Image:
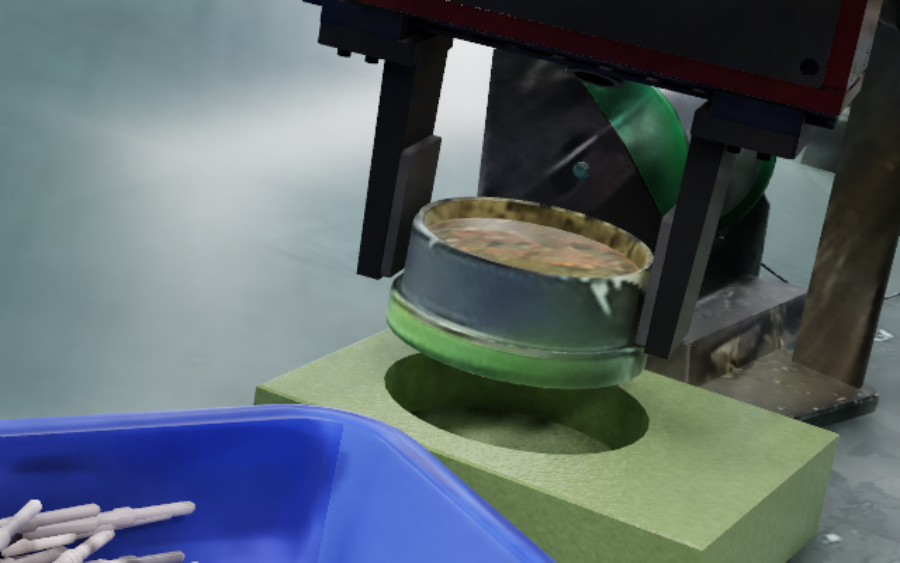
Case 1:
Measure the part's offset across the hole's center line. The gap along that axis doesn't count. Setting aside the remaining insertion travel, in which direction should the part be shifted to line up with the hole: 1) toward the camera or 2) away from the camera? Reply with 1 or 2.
1
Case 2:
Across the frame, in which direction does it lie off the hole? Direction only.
left
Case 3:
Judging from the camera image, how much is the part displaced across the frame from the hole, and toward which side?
3 mm toward the left
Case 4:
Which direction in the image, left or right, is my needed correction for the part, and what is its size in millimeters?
Right, 3 mm
